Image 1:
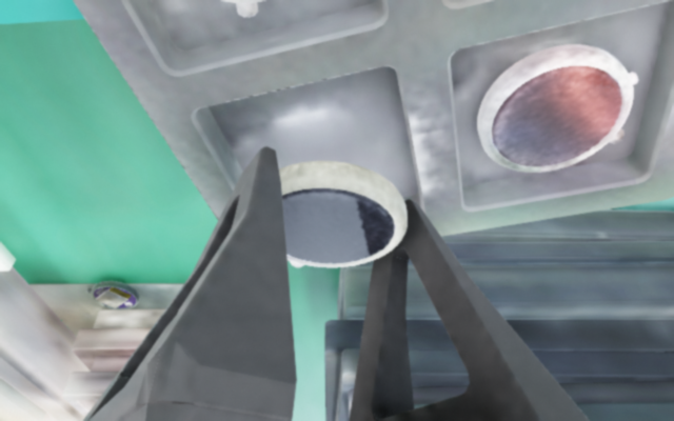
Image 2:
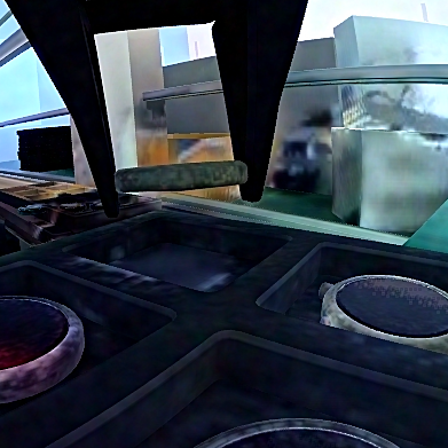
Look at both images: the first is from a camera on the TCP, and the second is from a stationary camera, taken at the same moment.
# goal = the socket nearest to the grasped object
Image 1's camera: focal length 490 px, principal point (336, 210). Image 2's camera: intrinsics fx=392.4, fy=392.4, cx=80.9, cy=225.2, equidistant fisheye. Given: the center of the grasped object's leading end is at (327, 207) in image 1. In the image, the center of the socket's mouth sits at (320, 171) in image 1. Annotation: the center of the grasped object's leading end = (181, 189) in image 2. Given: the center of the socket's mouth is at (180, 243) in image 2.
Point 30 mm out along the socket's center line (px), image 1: (318, 242)
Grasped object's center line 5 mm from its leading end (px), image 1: (327, 222)
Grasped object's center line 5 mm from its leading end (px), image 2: (180, 174)
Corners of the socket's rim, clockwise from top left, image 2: (57, 249), (162, 216), (294, 236), (212, 294)
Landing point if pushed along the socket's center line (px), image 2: (182, 248)
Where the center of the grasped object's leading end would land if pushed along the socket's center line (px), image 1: (328, 160)
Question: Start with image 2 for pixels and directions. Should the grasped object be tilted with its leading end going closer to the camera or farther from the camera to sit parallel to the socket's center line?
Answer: Farther
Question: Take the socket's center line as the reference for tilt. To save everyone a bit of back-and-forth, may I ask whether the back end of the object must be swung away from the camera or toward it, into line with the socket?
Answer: Toward
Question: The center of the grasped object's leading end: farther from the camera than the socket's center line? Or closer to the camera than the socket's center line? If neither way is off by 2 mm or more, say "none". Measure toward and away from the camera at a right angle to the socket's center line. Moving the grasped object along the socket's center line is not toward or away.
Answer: Closer
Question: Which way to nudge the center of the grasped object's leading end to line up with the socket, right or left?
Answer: Left
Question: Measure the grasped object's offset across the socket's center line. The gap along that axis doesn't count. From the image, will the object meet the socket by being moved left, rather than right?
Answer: Yes
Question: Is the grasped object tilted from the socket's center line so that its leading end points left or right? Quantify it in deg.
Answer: 2° right
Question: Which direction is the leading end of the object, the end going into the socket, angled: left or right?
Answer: right
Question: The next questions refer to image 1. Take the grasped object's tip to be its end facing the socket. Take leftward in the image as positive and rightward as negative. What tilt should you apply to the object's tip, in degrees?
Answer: 2°
